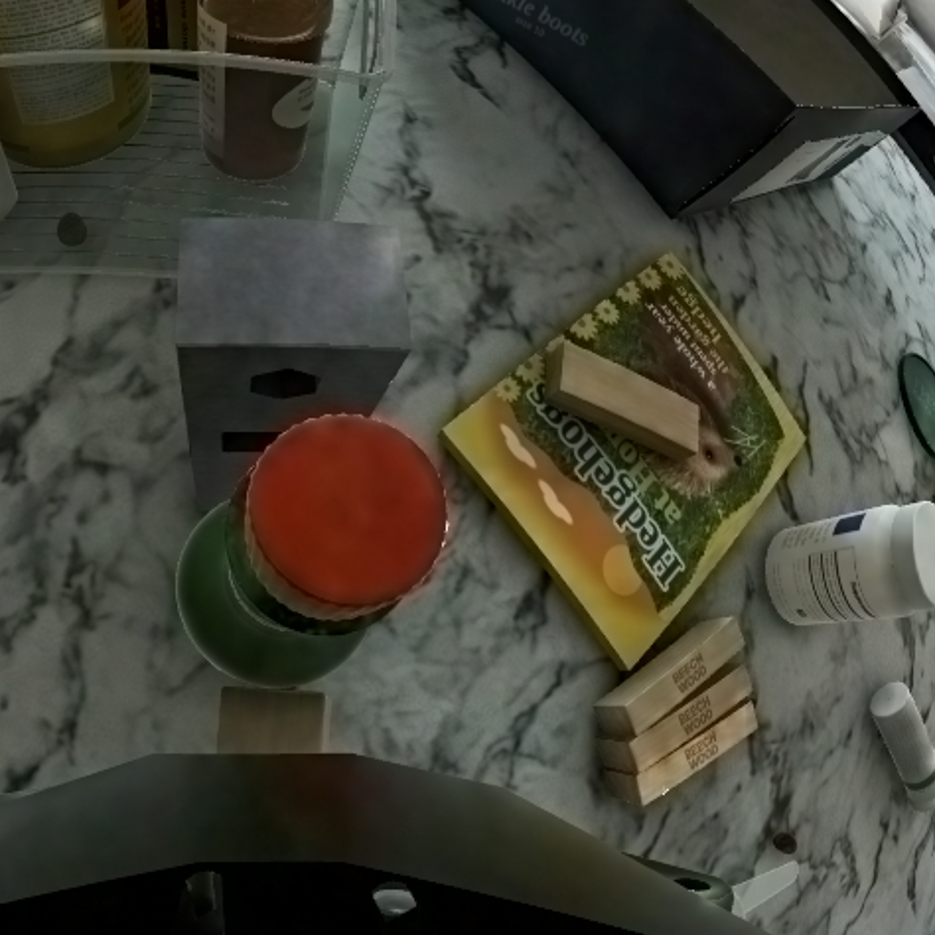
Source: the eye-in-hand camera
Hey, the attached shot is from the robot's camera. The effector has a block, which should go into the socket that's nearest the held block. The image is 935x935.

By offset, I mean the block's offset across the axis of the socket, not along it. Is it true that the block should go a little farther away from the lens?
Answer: Yes
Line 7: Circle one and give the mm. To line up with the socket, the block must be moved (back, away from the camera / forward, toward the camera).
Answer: Back, away from the camera, 5 mm
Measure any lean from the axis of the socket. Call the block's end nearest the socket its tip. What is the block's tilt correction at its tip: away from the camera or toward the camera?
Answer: The tip needs 10° toward the camera.
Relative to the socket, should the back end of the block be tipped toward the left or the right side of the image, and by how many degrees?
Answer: Toward the right side, 6 degrees
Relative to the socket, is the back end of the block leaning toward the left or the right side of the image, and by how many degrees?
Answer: Toward the left side, 6 degrees
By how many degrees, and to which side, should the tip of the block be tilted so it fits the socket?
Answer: 6° to the left
